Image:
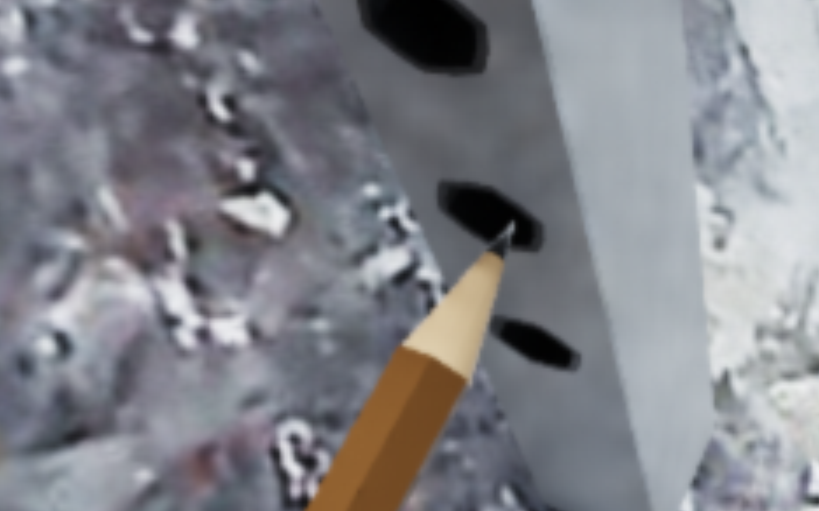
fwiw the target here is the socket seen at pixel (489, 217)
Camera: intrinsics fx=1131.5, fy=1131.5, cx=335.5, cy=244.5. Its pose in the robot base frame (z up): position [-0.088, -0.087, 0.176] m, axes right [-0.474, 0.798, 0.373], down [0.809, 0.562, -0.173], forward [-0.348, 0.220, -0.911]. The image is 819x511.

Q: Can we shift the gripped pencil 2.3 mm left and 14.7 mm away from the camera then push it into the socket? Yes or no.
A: No. Swing the gripped pencil's back end 5.6 degrees towards the camera, pivoting on its leading end. Then make that move, and push it straight in.
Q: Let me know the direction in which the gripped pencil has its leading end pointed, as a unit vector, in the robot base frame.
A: [-1.00, -0.02, 0.10]
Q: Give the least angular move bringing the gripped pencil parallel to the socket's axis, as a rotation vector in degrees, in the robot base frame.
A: [0, -6, -1]
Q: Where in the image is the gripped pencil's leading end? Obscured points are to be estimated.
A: (515, 220)
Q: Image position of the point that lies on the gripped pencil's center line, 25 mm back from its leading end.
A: (376, 472)
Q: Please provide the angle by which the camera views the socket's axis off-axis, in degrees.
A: 64.7 degrees
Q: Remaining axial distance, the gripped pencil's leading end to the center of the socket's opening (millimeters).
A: 6.1 mm
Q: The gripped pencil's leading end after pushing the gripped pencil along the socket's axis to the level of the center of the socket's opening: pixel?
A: (543, 165)
